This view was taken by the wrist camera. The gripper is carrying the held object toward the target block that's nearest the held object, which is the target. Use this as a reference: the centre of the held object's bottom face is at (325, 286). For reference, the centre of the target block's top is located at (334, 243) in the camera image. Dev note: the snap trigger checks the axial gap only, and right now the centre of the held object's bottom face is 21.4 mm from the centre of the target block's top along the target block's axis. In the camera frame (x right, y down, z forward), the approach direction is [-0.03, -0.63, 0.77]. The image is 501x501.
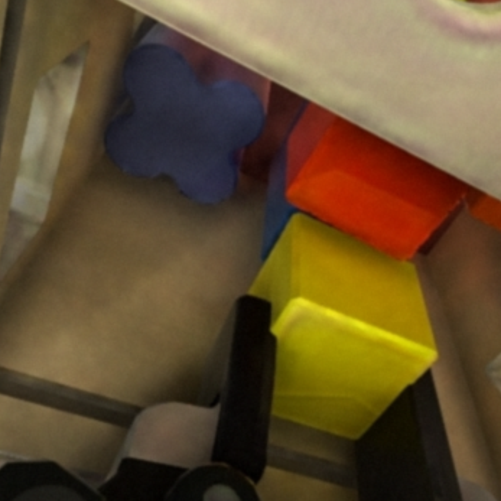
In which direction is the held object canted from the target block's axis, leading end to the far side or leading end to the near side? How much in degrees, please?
2° to the near side

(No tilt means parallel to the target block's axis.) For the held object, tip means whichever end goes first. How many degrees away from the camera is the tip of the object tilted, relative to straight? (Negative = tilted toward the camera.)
-2°

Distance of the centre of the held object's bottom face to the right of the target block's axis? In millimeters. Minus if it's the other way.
-2.9

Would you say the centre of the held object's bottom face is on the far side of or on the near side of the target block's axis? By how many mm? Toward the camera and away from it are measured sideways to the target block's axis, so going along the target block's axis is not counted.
2.4 mm to the near side

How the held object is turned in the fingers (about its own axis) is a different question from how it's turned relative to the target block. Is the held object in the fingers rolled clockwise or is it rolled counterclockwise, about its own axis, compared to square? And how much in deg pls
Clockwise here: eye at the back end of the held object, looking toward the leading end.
0°

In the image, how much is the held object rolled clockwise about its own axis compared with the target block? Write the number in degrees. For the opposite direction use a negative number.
-1

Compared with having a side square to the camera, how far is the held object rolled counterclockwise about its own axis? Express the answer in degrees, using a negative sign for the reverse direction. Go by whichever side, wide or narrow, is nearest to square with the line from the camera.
-31
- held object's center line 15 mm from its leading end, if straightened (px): (328, 331)
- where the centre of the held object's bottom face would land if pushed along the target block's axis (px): (322, 236)
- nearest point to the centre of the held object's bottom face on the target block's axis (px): (338, 294)
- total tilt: 2°
